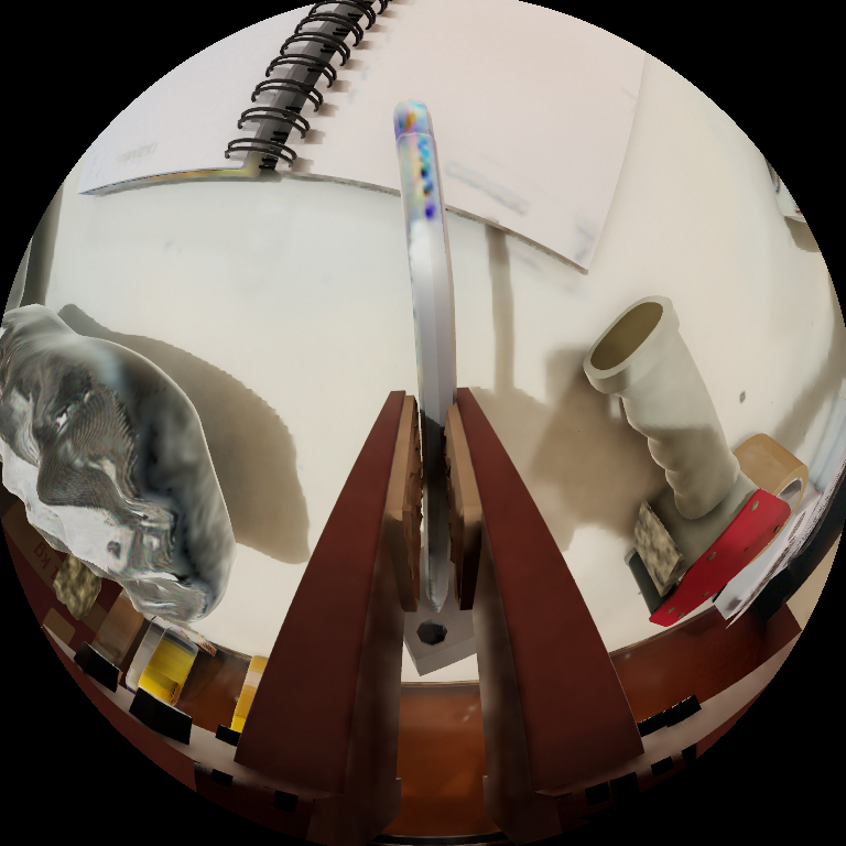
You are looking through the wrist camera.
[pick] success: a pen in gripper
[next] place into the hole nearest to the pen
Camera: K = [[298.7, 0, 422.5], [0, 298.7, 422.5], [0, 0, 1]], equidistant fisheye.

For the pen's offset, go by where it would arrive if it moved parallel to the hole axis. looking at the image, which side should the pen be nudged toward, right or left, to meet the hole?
left
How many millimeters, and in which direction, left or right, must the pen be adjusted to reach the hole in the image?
3 mm, left
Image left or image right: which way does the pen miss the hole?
Image right
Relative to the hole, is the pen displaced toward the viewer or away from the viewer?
Away from the viewer
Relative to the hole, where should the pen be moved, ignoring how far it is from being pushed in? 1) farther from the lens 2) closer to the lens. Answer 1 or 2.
2
